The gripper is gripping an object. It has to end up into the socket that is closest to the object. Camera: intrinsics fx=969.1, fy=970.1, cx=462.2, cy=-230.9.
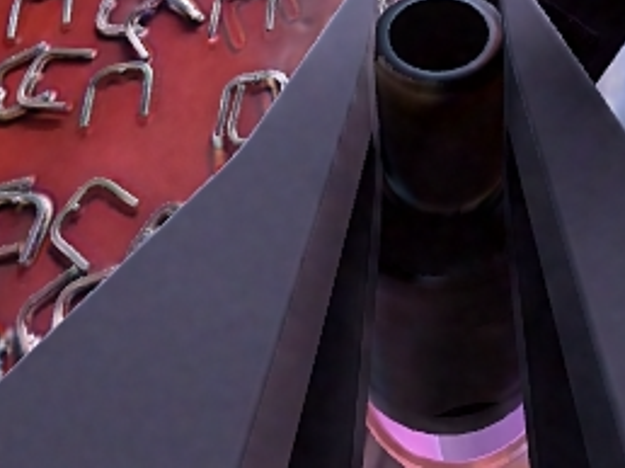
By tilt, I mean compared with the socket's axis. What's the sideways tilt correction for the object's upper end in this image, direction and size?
Left, 9.1°
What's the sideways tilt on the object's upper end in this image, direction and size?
Right, 9.1°
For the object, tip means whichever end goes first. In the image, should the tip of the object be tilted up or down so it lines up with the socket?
up
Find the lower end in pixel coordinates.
(448, 324)
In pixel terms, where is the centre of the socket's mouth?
(458, 335)
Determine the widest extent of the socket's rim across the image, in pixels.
236
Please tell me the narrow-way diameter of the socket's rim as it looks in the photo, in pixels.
201
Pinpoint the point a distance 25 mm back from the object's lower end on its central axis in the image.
(444, 203)
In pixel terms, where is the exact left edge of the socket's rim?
(357, 340)
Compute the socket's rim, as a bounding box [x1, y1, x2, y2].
[358, 226, 561, 460]
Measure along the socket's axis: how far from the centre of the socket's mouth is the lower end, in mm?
5.1 mm
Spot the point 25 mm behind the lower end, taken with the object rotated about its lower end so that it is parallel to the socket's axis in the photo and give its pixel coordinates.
(407, 260)
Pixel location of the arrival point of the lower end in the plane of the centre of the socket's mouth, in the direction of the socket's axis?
(455, 335)
